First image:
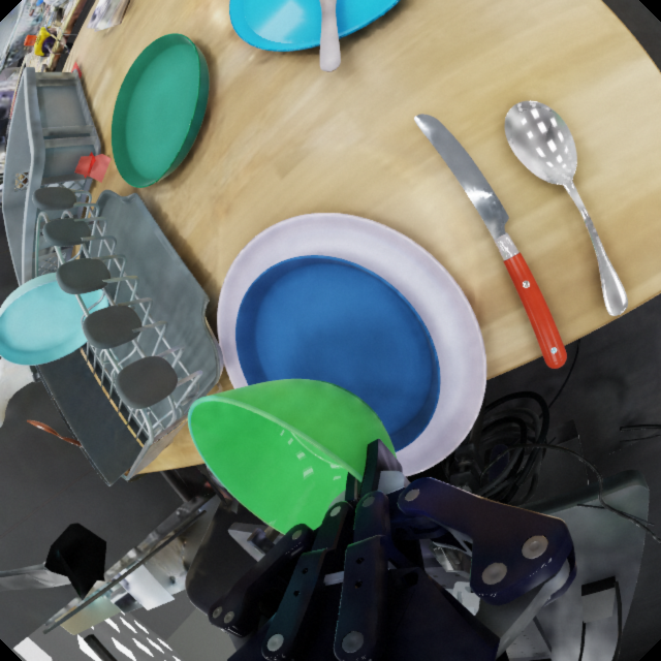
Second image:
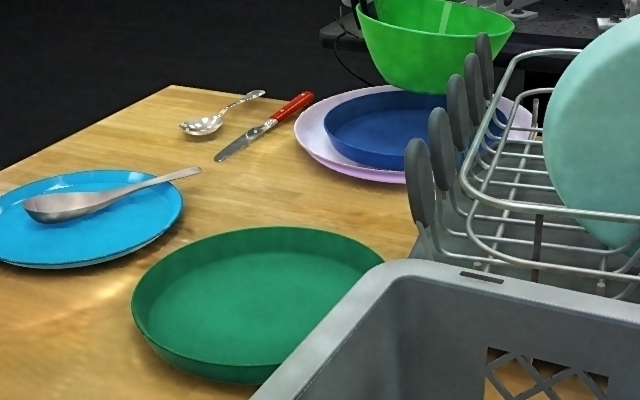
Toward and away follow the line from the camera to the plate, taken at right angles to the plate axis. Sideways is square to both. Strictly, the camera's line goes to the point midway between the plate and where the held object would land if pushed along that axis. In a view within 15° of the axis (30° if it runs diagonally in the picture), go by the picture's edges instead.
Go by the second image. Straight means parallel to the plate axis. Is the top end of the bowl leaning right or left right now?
Right

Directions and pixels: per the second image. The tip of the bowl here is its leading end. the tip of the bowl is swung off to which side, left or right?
left

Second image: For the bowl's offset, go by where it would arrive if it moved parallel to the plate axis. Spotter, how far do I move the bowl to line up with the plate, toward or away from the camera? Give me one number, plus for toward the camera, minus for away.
+33.2 mm

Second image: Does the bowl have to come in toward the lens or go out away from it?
in

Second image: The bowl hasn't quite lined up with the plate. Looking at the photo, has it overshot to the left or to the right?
It has overshot to the right.

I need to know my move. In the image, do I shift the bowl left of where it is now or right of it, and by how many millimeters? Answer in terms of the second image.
Left of it, 9.6 mm

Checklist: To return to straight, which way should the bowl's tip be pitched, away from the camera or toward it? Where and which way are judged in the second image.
The tip should be pitched 2° away from the camera.

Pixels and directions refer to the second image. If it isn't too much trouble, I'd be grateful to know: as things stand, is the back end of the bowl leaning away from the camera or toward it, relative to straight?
Away
